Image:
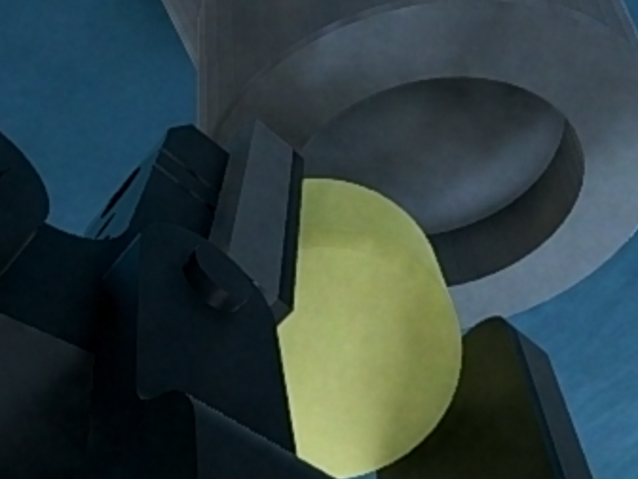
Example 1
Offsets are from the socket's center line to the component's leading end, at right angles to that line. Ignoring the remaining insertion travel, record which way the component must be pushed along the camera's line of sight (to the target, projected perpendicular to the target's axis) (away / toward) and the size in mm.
Toward, 4.8 mm

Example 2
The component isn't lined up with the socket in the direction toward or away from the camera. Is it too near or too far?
Too far

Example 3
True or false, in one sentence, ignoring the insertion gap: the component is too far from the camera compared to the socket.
True, it is too far from the camera.

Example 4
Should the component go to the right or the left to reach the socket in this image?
The right

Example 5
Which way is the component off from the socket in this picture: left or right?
left

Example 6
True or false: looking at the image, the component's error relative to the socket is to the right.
False

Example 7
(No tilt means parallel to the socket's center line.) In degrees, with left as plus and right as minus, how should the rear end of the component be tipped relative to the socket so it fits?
+2°

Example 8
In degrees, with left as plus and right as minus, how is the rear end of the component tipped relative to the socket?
-2°

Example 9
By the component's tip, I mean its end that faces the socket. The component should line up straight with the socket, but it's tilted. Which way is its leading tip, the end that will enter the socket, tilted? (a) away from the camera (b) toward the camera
a

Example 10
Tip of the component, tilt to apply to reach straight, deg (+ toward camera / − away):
27°

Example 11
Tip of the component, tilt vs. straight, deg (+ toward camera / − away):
-27°
